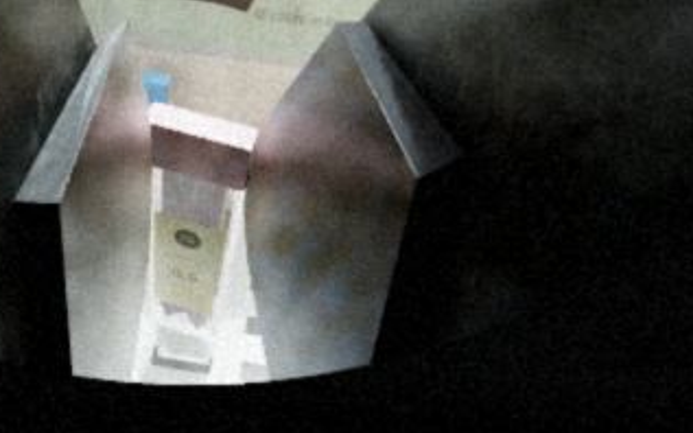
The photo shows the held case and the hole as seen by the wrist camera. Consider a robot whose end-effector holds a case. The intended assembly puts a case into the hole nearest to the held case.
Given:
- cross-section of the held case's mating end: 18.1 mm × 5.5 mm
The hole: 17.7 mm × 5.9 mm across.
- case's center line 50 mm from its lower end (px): (193, 209)
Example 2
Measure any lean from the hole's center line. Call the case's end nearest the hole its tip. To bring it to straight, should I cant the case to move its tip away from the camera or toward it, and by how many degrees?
Tip away from the camera, 3°
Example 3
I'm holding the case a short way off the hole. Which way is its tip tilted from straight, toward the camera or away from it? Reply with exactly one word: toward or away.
toward
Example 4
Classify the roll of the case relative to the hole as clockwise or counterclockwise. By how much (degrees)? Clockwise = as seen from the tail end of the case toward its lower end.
clockwise, 9 deg
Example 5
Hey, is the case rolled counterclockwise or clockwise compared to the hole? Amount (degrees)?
clockwise, 9 deg
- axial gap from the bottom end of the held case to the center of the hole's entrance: 28 mm
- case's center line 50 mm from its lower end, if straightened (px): (190, 222)
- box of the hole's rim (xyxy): [151, 346, 212, 374]
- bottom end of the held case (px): (183, 323)
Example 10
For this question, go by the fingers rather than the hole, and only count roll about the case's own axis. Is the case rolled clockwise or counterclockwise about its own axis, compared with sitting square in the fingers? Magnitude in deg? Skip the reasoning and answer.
clockwise, 17 deg
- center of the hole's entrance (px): (181, 360)
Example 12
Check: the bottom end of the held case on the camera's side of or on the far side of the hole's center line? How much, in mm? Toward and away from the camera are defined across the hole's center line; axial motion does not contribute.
0 mm
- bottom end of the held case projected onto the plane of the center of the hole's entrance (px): (180, 359)
